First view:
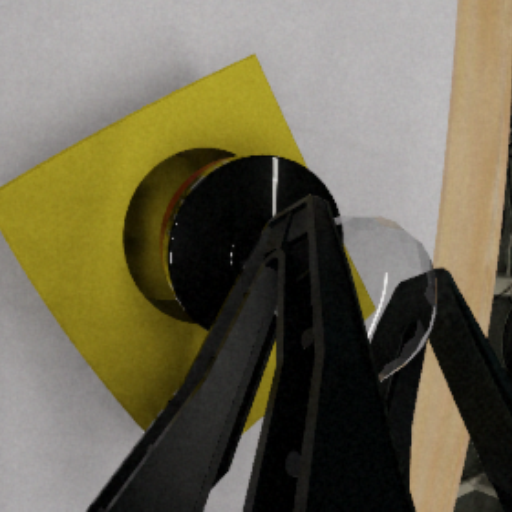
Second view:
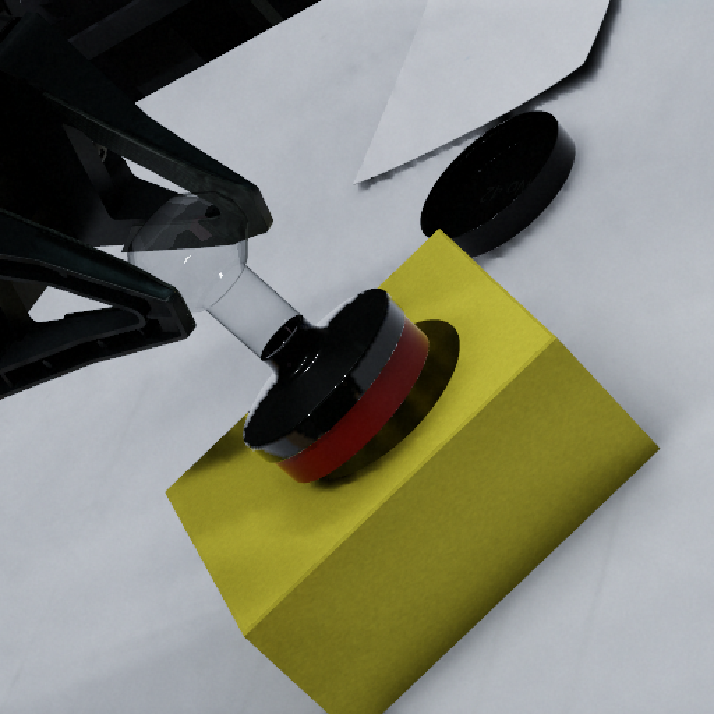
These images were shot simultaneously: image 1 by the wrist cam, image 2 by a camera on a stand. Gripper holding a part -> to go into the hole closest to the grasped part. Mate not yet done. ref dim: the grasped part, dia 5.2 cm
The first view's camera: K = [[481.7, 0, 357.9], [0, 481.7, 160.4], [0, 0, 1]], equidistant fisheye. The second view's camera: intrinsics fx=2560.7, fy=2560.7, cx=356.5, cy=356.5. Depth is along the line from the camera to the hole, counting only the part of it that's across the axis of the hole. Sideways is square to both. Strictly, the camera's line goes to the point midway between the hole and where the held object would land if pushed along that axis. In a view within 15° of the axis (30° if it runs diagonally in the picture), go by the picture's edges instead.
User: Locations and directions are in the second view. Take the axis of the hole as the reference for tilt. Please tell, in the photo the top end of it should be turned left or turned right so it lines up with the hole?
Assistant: right
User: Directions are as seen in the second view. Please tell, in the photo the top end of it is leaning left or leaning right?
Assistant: left
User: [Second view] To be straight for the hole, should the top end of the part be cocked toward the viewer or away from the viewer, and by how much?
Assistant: Toward the viewer, 8°
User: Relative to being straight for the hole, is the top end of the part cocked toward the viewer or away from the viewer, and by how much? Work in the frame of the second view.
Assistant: Away from the viewer, 8°
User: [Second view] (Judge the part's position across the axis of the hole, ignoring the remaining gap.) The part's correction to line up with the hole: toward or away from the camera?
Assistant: Away
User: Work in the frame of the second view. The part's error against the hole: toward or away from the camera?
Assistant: Toward
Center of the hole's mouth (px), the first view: (209, 237)
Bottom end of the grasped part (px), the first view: (240, 240)
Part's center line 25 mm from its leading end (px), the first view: (278, 261)
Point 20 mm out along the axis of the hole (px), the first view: (239, 243)
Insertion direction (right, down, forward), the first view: [-0.66, 0.05, 0.75]
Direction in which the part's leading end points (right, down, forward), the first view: [-0.58, -0.07, 0.81]
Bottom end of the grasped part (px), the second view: (359, 407)
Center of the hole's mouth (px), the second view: (378, 398)
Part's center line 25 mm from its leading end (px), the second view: (288, 343)
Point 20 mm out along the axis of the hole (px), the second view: (328, 347)
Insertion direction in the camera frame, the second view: [0.64, 0.65, 0.42]
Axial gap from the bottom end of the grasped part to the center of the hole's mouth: 5 mm
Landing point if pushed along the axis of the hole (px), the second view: (372, 419)
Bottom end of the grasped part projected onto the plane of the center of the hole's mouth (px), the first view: (233, 238)
